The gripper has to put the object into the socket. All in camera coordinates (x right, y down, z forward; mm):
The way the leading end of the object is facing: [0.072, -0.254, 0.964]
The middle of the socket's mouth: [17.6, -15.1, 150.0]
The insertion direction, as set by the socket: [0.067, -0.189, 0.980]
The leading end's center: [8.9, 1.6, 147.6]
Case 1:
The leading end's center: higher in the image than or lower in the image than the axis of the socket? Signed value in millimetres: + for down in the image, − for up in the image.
16

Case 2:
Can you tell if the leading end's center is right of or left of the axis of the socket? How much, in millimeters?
8 mm left

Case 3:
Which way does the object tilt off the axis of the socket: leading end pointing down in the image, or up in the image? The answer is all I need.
Up
